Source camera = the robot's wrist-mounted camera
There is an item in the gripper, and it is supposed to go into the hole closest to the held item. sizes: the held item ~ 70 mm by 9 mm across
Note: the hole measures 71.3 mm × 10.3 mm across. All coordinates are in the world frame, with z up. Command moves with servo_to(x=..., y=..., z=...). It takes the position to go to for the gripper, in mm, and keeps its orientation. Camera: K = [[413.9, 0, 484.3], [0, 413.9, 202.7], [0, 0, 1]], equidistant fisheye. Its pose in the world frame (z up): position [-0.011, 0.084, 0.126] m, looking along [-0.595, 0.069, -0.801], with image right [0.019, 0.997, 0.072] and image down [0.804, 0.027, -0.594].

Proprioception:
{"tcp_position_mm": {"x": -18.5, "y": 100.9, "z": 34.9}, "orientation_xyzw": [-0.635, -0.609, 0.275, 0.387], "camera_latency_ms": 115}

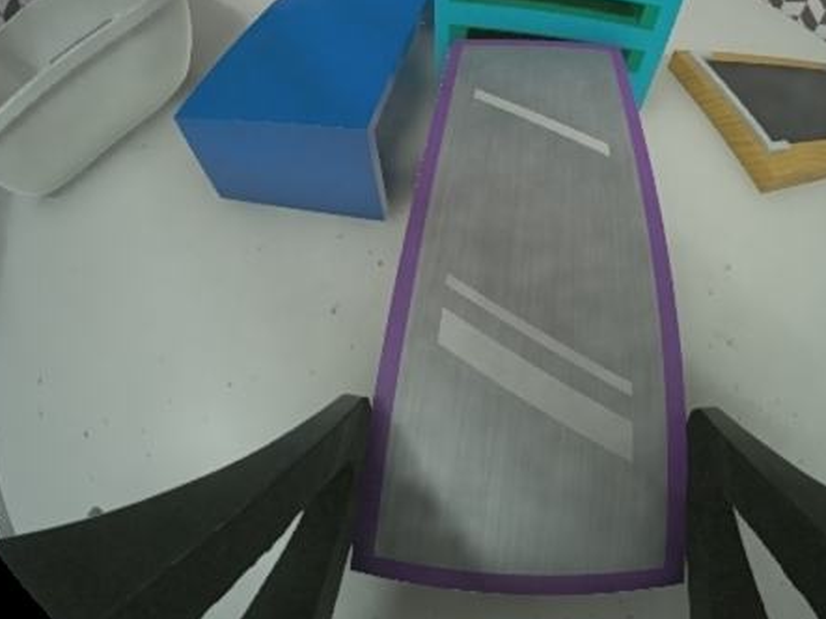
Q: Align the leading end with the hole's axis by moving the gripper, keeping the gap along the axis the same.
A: servo_to(x=-18.0, y=105.8, z=35.5)
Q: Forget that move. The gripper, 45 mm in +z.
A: servo_to(x=-18.5, y=100.9, z=79.9)
